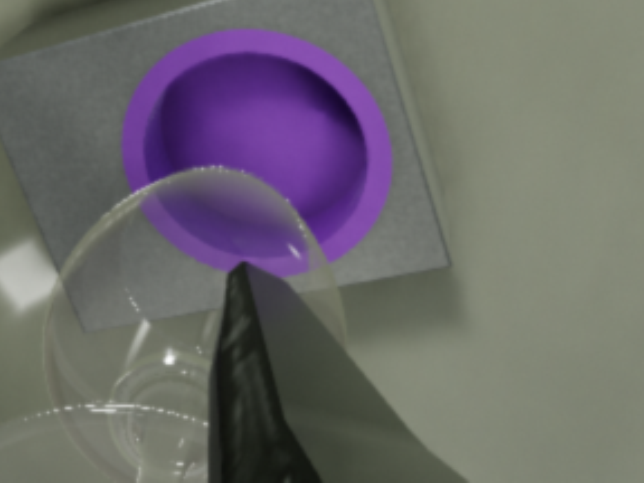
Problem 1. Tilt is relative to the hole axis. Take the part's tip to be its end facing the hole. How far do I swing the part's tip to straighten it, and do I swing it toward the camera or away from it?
14°, toward the camera
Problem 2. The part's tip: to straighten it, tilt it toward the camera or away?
Toward, by 14°.
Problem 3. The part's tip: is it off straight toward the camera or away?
Away, by 14°.
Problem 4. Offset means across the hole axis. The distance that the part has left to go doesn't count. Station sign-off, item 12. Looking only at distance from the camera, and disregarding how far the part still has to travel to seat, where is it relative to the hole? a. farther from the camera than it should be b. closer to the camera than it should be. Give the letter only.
a
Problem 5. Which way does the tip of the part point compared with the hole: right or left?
Left
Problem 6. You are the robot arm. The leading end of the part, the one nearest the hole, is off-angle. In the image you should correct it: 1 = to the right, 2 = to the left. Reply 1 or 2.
1
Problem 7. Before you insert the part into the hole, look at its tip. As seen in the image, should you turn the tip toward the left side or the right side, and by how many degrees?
The right side, 2 degrees
